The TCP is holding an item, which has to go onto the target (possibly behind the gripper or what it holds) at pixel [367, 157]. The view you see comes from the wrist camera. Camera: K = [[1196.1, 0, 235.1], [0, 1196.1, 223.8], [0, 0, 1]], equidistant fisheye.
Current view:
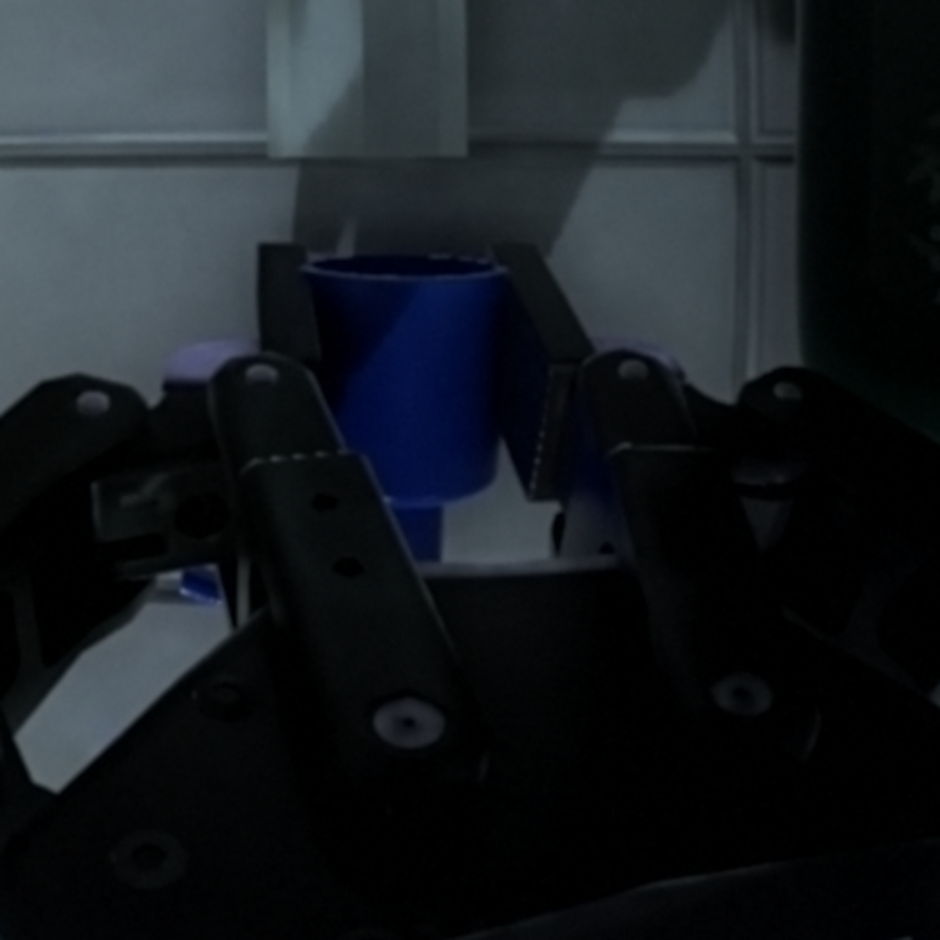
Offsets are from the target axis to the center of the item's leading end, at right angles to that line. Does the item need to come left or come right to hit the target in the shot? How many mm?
Left, 4.7 mm

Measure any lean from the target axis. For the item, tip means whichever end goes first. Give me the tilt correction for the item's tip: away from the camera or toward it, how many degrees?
Away from the camera, 2°

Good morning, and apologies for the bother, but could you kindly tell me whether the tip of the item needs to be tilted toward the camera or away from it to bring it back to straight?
Away
